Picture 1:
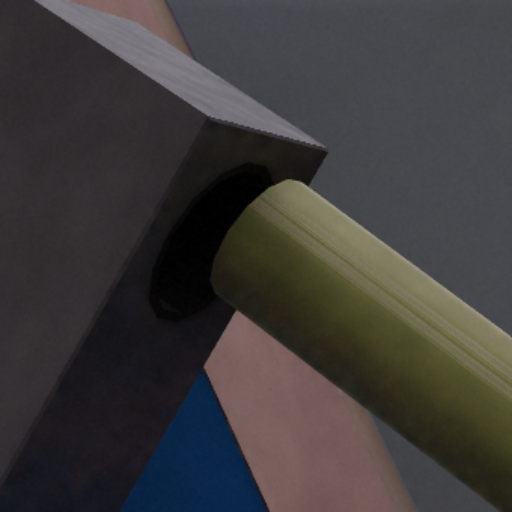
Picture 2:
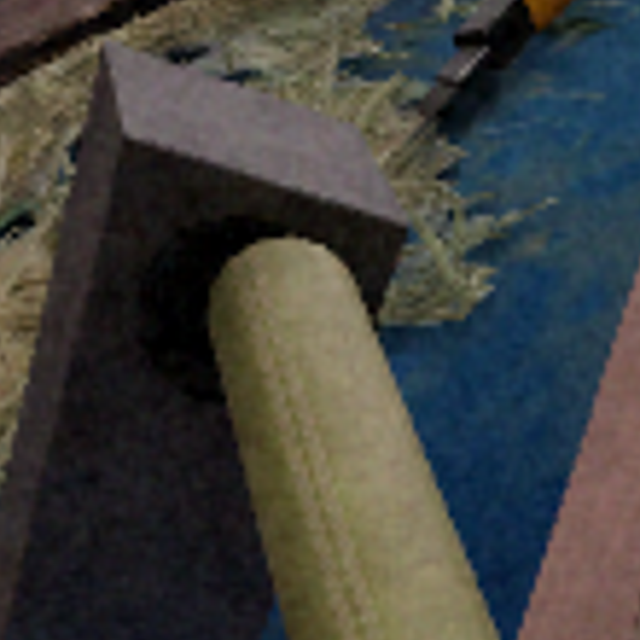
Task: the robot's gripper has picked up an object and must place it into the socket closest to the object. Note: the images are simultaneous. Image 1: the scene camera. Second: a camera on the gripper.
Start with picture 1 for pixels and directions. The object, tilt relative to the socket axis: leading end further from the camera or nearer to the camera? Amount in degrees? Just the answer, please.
Nearer, 2 degrees
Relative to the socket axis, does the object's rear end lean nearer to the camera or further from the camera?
Further
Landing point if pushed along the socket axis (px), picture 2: (280, 300)
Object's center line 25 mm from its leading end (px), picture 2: (314, 404)
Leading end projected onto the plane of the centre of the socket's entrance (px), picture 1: (239, 224)
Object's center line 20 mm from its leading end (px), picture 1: (354, 310)
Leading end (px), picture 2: (284, 311)
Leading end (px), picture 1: (258, 237)
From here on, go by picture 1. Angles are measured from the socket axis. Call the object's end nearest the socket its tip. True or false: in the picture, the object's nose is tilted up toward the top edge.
True
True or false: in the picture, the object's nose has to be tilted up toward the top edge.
False
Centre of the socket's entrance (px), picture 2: (237, 315)
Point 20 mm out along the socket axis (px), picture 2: (256, 379)
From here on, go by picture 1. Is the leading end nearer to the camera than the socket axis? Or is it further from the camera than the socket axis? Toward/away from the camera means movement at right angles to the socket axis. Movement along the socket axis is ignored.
Further
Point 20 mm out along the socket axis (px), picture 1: (310, 310)
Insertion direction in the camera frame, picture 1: [-0.70, -0.52, 0.48]
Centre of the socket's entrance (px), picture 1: (212, 242)
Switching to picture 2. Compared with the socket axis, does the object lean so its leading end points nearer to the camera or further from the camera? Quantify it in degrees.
Nearer, 3 degrees
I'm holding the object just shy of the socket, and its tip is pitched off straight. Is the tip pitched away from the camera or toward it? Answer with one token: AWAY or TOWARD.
TOWARD
